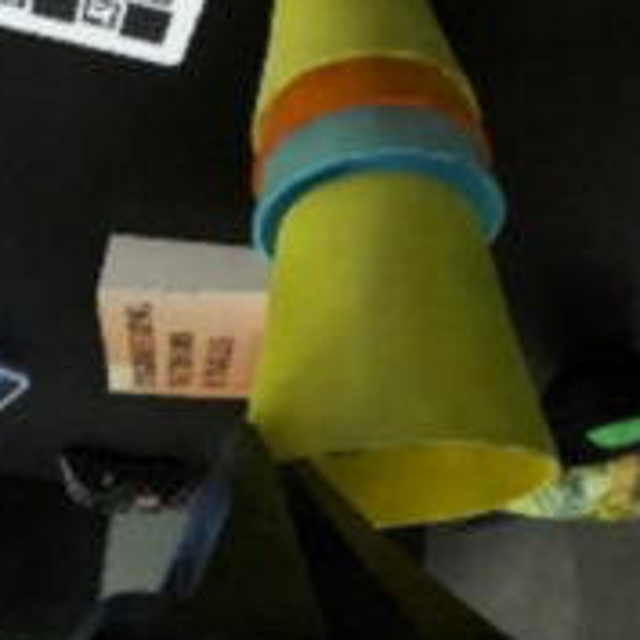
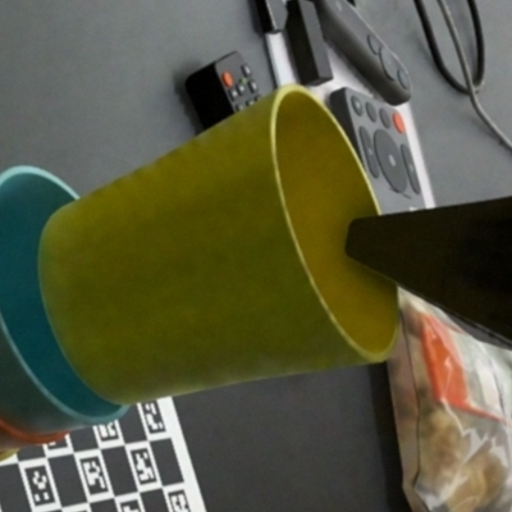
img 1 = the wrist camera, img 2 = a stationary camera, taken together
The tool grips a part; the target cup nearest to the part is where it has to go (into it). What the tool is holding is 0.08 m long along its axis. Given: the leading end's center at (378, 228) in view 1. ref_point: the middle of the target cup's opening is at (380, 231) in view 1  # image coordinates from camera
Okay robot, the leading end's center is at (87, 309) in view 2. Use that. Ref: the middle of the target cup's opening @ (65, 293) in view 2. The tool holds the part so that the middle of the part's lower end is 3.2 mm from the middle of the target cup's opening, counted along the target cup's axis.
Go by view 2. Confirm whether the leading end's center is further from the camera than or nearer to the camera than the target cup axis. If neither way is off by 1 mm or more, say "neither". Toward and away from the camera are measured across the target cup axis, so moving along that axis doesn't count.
further
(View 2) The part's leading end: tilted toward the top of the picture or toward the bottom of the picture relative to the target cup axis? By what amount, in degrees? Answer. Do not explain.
up, 2.1°
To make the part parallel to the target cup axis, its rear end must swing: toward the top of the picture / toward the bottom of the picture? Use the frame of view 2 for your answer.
up
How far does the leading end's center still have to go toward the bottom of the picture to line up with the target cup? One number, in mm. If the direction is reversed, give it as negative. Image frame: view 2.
-7
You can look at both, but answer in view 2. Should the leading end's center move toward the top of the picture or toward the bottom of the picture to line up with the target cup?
up
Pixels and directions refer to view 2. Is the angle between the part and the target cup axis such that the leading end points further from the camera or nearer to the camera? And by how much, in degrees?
nearer, 3.4°
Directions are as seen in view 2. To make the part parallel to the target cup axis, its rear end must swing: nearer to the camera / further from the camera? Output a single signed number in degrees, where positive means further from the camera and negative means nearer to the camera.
-3.4
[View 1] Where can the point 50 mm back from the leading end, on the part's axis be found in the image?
(390, 383)
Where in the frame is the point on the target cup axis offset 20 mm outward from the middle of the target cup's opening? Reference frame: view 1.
(387, 288)
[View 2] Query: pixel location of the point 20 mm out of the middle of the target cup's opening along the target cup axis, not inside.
(122, 270)
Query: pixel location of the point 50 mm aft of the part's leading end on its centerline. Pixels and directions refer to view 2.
(240, 256)
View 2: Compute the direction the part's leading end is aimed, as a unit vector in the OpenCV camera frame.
[-0.85, 0.29, 0.44]
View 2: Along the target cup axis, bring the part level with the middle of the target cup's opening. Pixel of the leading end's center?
(78, 312)
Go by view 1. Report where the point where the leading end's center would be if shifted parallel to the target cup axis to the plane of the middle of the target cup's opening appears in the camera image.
(377, 219)
